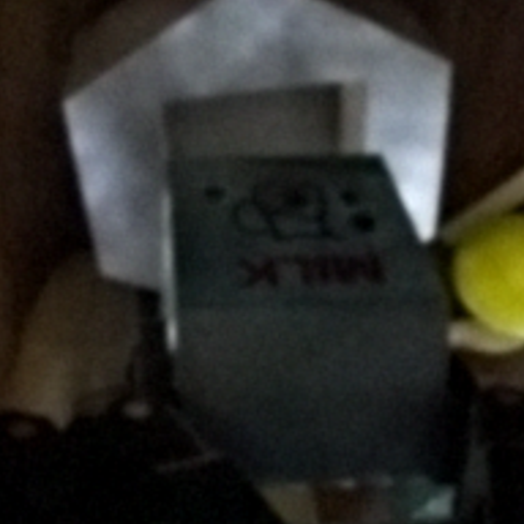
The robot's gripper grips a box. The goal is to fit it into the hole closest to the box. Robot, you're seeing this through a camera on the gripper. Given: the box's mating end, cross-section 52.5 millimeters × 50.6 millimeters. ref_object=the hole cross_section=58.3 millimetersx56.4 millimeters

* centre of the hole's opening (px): (267, 175)
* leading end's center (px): (266, 234)
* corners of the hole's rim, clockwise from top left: (155, 101), (368, 79), (361, 239), (177, 260)
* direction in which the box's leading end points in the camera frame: [-0.03, -0.65, 0.76]
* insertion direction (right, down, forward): [-0.03, -0.66, 0.75]
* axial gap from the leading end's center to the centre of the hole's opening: 32 mm
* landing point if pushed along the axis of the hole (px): (250, 165)
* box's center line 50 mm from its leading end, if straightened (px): (298, 387)

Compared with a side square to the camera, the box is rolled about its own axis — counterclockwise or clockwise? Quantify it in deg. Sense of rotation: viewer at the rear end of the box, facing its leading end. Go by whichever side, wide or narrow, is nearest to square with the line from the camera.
clockwise, 15°

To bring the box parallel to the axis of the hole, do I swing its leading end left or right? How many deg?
0°

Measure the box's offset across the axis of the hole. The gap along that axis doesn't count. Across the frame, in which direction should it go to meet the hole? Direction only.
right

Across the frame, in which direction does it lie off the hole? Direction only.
left

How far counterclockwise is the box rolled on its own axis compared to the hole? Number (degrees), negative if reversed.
-7

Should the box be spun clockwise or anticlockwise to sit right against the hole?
anticlockwise

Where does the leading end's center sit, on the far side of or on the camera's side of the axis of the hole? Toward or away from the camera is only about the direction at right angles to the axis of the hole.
camera's side

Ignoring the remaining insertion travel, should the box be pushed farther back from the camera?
Yes.
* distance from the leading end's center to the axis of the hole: 6 mm
